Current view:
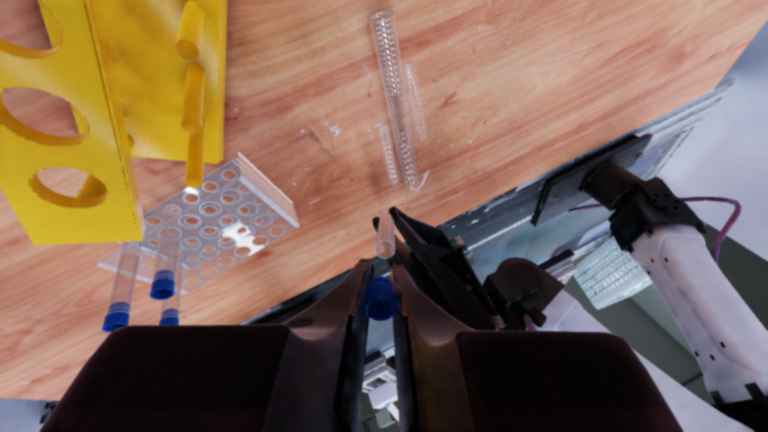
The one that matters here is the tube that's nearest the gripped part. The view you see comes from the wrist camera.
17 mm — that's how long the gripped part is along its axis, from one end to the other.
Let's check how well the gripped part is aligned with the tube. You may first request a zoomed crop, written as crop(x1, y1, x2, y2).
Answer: crop(320, 230, 440, 350)
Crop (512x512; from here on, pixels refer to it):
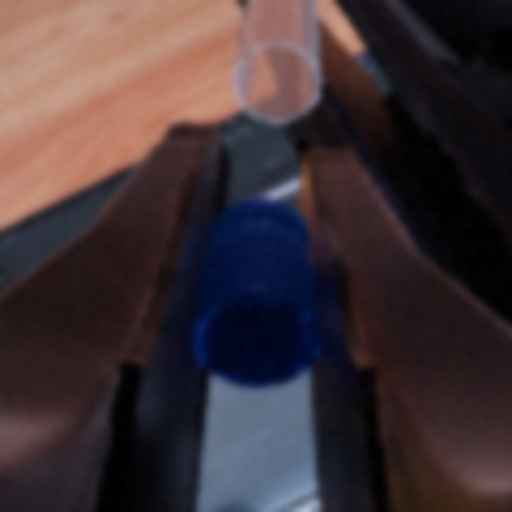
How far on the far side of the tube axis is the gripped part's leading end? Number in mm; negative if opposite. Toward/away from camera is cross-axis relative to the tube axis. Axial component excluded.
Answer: 3
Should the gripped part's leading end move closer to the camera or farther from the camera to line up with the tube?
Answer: Closer
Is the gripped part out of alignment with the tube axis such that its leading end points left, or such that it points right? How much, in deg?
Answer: Left, 1°
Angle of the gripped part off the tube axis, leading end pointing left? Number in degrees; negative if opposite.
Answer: 1
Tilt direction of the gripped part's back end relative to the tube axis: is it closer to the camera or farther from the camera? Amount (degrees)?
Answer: Farther, 10°
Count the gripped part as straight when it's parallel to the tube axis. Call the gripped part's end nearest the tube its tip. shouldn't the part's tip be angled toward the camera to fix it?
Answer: no
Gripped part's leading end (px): [259, 228]
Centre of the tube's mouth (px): [276, 82]
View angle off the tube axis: 24°
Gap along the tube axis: 33 mm
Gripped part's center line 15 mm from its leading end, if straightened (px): [253, 308]
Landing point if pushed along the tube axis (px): [269, 103]
